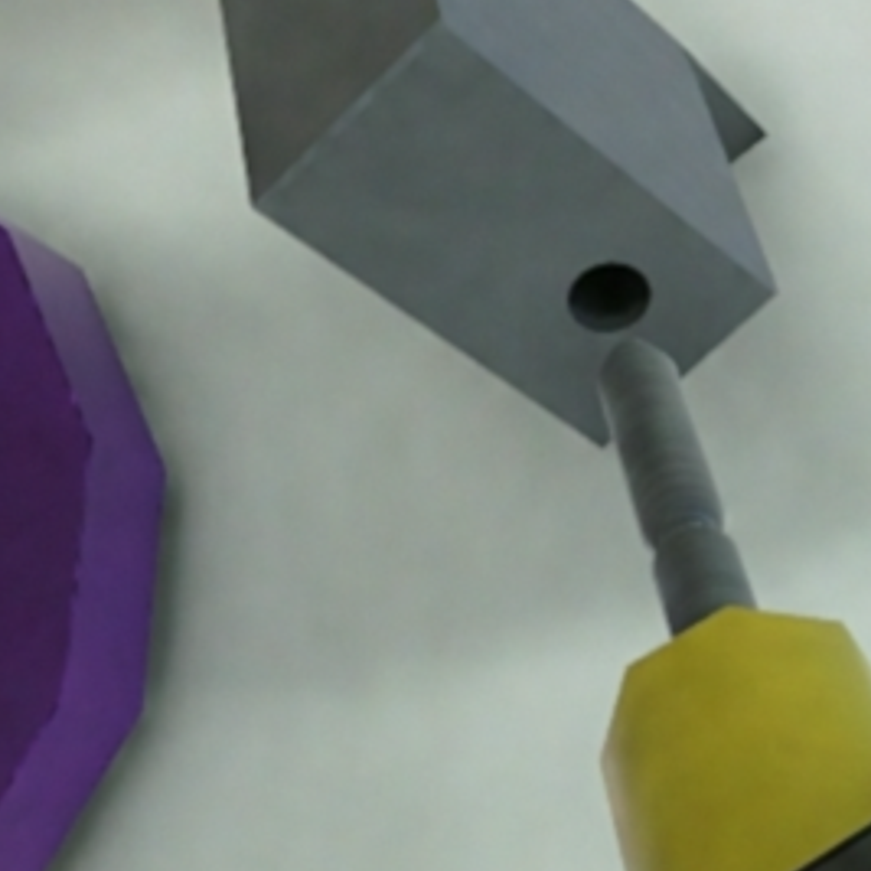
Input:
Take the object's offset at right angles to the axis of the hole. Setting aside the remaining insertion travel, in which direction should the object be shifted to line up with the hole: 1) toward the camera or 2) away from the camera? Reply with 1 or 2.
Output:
2

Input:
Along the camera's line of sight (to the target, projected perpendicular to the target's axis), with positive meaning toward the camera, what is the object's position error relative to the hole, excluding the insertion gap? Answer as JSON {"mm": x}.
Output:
{"mm": 7.5}

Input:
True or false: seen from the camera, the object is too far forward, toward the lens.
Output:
True

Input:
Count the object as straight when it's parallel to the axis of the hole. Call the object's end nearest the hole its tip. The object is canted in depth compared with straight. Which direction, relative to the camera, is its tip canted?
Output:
Away from the camera

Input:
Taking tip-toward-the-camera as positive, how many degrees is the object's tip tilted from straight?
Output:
-9 degrees

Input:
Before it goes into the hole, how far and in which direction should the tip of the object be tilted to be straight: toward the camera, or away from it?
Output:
9° toward the camera
